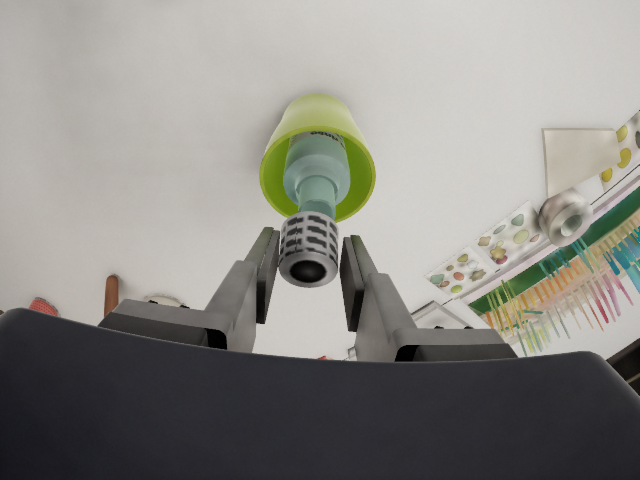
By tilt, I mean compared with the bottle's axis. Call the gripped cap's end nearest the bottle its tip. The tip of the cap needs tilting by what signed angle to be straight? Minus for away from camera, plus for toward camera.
-4.5°

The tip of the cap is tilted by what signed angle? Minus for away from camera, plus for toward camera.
+4.5°

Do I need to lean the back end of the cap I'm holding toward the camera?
Yes.

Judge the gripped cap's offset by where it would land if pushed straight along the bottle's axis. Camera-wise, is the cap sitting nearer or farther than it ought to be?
nearer

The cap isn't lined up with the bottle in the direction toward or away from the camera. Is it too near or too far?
Too near

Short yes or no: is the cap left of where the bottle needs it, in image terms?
Yes

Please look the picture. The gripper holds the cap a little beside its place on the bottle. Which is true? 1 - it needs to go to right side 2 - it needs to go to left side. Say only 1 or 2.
1
